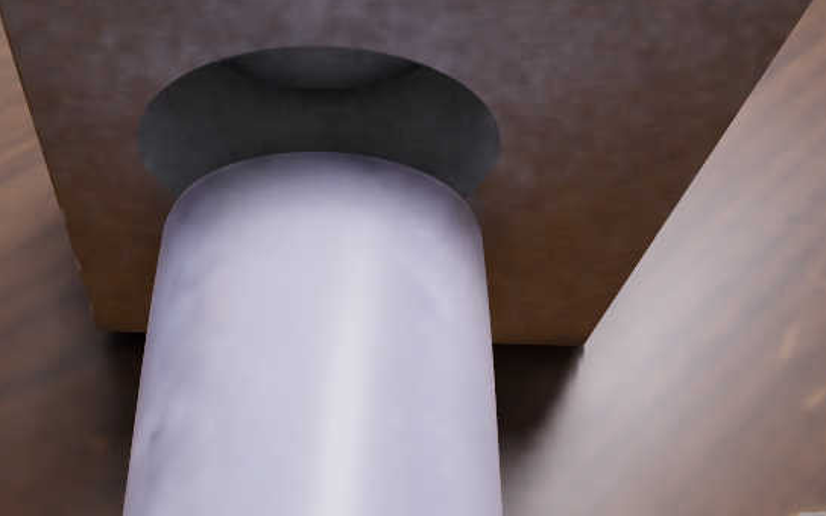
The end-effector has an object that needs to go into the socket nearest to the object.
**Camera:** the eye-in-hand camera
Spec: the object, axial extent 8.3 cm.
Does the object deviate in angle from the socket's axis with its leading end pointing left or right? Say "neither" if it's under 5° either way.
neither
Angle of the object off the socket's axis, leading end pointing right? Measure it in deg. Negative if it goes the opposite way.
1
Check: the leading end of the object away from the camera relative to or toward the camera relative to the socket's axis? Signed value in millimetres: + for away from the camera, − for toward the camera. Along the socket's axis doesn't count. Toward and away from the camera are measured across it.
10.7
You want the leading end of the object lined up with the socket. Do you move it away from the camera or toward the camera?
toward
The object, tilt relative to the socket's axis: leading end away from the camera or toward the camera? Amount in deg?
3° away
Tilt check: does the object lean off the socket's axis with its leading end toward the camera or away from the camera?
away
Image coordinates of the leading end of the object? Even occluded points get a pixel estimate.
[323, 231]
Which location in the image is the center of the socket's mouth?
[319, 153]
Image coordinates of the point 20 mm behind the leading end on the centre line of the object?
[318, 395]
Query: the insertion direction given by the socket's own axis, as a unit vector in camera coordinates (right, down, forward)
[-0.01, -0.84, 0.54]
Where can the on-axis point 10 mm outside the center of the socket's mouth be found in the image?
[318, 234]
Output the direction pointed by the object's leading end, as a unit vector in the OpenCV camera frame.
[0.01, -0.81, 0.59]
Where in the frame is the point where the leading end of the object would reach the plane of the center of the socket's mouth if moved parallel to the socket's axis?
[324, 209]
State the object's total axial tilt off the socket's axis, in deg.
3
